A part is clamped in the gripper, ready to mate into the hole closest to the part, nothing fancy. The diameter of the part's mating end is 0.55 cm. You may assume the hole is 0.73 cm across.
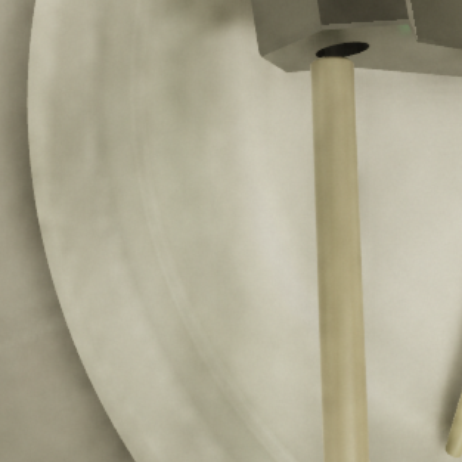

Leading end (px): (331, 60)
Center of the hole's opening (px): (342, 50)
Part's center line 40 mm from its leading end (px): (343, 386)
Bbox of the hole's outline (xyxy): [315, 41, 369, 58]
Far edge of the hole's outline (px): (343, 57)
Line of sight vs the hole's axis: 76°
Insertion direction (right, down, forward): [-0.16, -0.98, 0.11]
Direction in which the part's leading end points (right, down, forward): [-0.04, -0.99, 0.11]
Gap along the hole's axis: 2.4 mm
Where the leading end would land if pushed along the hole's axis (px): (328, 42)
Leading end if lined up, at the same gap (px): (345, 67)

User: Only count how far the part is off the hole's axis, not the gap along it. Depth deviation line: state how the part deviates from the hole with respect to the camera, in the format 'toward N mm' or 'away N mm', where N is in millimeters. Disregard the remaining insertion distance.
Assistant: toward 5.0 mm

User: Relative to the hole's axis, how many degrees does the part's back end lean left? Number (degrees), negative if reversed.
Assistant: 7
